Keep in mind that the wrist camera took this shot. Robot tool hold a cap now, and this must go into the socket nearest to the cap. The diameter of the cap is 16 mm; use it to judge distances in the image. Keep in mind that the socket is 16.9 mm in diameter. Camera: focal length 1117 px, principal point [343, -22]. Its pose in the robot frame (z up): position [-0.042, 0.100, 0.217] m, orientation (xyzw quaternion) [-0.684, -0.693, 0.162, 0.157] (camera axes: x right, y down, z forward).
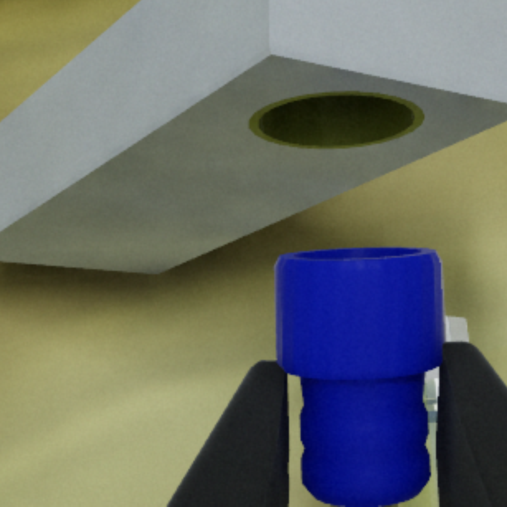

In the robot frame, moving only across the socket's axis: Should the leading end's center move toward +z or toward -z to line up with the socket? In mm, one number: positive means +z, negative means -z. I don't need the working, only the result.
-8
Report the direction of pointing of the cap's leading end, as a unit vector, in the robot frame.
[-0.96, -0.05, 0.28]
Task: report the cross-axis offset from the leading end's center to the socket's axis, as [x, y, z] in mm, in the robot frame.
[0.1, -1.4, -8.3]
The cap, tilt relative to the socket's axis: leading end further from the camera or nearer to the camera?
nearer
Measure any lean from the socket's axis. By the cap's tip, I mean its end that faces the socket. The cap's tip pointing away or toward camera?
toward
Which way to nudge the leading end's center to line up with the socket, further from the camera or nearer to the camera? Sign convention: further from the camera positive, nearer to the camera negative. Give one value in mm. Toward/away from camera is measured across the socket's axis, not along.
8
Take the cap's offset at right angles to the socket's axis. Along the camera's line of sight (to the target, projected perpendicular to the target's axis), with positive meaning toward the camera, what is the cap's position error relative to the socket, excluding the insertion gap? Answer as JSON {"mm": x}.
{"mm": 8}
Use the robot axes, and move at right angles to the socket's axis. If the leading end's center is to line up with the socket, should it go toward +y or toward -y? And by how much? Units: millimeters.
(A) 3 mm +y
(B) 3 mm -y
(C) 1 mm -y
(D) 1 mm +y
C
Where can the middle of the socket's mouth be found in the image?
[336, 122]
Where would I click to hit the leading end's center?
[357, 253]
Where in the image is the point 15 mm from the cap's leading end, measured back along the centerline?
[363, 418]
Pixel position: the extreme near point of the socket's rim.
[334, 95]
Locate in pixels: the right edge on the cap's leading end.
[441, 250]
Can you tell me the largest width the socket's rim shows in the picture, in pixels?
157
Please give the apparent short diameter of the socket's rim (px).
51
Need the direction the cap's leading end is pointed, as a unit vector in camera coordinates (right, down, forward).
[-0.04, -0.99, 0.17]
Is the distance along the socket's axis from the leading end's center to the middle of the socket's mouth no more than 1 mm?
no
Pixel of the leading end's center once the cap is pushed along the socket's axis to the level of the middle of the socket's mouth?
[349, 95]
